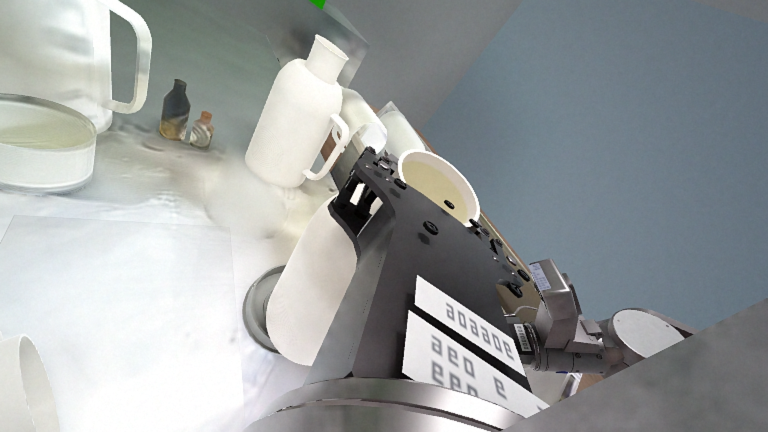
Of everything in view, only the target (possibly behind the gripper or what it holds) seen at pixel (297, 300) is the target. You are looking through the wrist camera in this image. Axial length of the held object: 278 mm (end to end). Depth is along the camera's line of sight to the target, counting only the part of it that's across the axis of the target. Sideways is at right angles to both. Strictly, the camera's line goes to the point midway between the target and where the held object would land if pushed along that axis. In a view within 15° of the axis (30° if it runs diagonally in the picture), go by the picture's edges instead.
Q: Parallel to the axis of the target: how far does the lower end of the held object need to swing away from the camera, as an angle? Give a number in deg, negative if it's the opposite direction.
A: -12.8
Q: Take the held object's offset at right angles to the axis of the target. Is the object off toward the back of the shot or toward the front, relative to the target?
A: Toward the front
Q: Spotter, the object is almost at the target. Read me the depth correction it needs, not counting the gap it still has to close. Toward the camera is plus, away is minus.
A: -2.6 mm
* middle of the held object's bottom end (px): (317, 311)
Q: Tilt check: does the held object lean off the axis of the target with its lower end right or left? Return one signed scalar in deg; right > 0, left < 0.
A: 0.9
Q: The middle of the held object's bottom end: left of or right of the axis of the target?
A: right
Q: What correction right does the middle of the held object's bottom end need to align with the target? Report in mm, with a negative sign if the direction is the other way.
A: -31.5
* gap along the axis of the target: 16.2 mm
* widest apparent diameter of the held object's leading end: 99 px
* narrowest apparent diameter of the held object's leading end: 93 px
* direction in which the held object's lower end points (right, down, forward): [-0.46, 0.55, 0.69]
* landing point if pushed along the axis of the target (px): (312, 316)
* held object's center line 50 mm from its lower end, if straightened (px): (333, 294)
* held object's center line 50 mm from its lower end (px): (328, 300)
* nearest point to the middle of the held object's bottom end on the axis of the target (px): (301, 295)
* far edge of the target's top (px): (322, 275)
